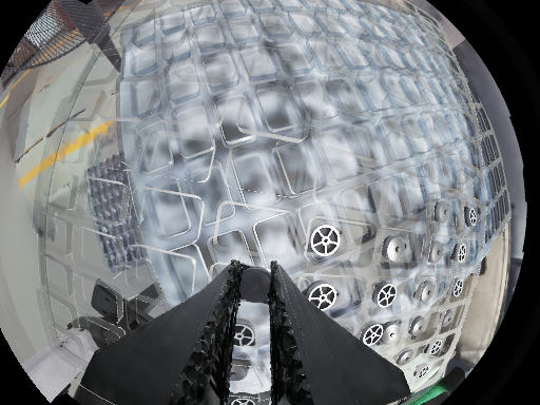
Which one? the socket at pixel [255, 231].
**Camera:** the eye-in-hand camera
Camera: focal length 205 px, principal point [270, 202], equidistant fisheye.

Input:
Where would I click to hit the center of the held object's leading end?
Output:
[255, 283]
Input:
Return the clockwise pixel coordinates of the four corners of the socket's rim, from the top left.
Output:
[218, 198], [299, 211], [291, 261], [210, 249]
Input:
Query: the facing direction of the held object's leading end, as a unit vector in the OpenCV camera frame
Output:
[-0.05, 0.09, 0.99]
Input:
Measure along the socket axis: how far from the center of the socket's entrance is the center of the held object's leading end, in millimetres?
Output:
Hard to tell when looking along the axis: about 0 to 8 mm. A look from the side would settle it.
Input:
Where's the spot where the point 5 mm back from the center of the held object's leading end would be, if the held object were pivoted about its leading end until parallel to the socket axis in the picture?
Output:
[255, 286]
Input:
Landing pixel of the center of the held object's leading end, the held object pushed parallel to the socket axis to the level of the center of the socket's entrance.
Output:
[255, 282]
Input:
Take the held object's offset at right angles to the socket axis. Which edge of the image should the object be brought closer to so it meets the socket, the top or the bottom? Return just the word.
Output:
top
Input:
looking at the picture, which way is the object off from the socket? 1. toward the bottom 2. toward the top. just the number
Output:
1
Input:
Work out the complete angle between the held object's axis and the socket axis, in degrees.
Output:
4°
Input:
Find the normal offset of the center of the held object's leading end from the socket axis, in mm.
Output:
27.3 mm
